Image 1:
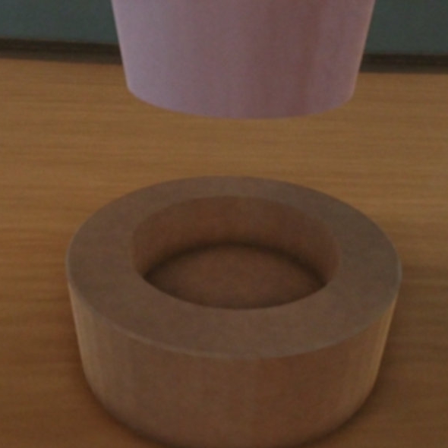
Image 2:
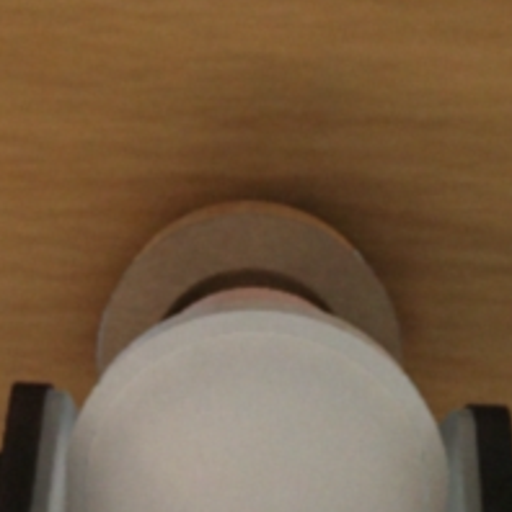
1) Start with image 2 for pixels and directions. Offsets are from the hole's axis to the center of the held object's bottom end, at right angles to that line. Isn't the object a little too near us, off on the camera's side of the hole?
Yes

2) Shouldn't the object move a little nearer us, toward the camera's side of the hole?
No
